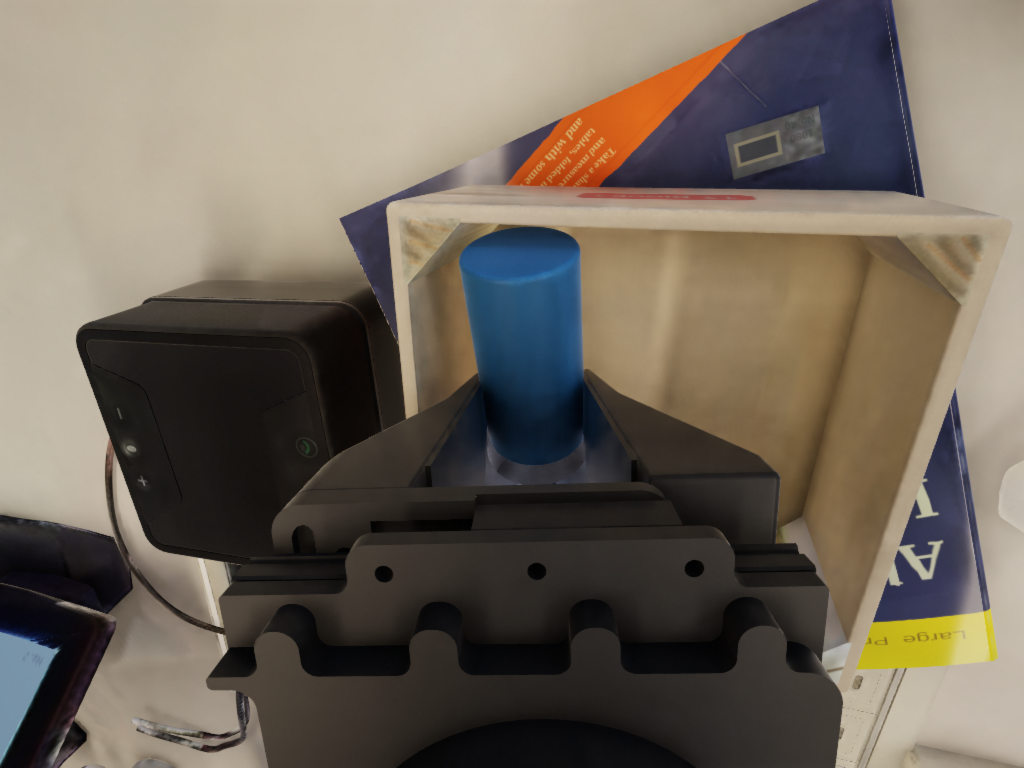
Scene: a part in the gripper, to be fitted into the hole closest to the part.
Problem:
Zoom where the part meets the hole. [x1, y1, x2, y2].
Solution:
[360, 210, 700, 550]
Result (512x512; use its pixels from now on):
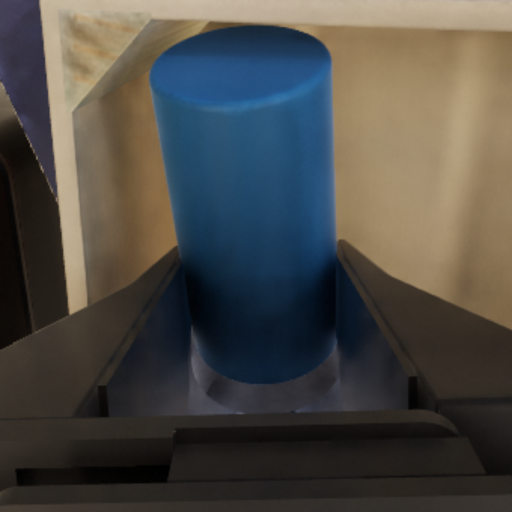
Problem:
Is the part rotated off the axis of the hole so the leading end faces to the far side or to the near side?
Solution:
near side
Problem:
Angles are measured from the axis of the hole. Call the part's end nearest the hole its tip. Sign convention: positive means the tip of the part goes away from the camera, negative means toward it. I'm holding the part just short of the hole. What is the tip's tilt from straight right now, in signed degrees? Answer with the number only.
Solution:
-4
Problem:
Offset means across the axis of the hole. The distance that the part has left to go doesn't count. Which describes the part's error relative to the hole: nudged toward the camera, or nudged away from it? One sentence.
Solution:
It's nudged away from the camera.
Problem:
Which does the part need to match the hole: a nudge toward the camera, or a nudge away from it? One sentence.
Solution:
It needs a nudge toward the camera.
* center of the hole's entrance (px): (267, 353)
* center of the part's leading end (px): (266, 334)
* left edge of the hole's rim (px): (191, 361)
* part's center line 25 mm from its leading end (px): (256, 236)
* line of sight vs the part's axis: 47°
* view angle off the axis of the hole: 42°
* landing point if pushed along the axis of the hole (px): (267, 342)
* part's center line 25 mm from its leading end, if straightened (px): (256, 242)
